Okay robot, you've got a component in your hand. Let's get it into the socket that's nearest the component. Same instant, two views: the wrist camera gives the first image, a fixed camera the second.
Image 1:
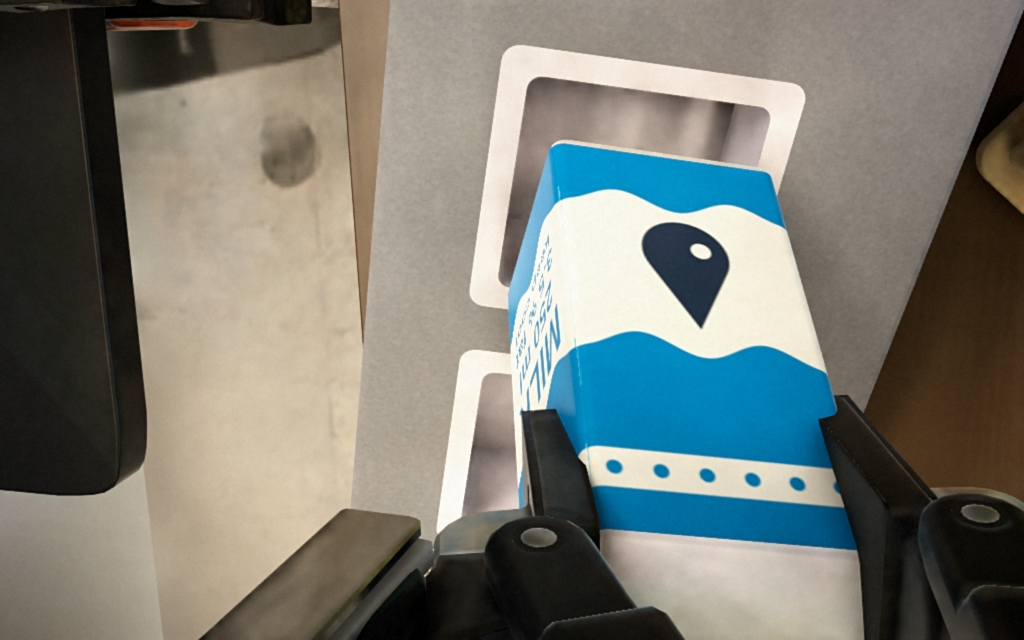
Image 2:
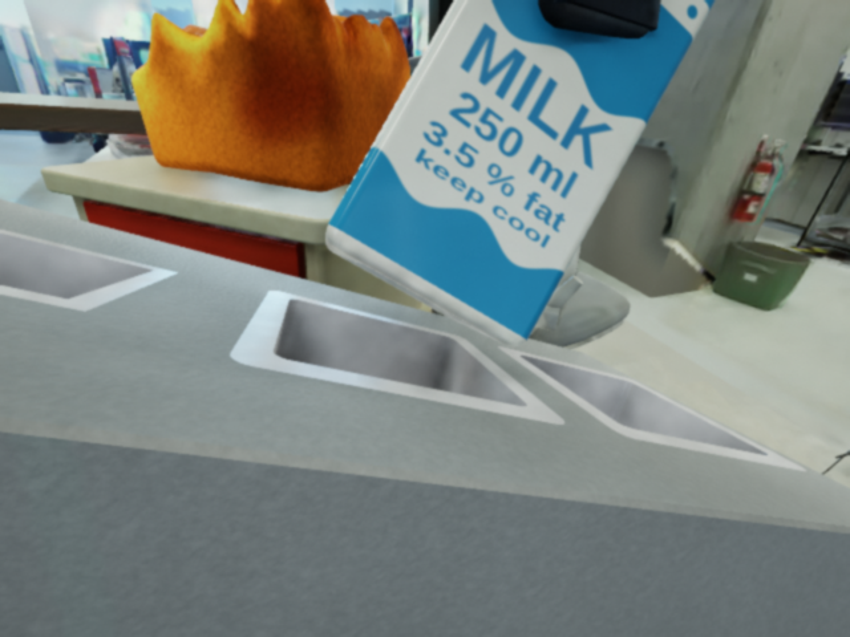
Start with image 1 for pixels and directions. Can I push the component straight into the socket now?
Not yet. Tilt the component's tail end 15° towards the camera, pivoting on its leading end. Turn it 3° counterclockwise, as seen from its tail end. Then guide it straight in.
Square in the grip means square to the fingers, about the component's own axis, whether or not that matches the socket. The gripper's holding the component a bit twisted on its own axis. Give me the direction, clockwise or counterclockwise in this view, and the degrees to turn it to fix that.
Counterclockwise, 12°
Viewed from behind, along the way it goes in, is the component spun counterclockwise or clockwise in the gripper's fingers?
clockwise
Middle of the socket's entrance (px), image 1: (628, 202)
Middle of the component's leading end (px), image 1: (631, 230)
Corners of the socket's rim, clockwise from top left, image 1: (528, 74), (775, 108), (716, 314), (496, 286)
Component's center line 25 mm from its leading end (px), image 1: (647, 333)
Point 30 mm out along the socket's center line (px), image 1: (641, 285)
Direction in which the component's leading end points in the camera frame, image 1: [-0.04, -0.75, 0.66]
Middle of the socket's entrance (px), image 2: (391, 344)
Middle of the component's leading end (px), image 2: (406, 293)
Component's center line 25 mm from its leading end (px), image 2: (465, 188)
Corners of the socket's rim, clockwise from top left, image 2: (289, 297), (452, 337), (533, 408), (271, 356)
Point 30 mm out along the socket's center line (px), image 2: (433, 205)
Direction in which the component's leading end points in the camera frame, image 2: [-0.49, 0.87, 0.00]
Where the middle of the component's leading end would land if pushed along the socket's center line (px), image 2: (390, 344)
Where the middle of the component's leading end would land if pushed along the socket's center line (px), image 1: (627, 200)
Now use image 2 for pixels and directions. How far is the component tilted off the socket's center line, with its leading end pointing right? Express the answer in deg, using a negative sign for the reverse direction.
-12
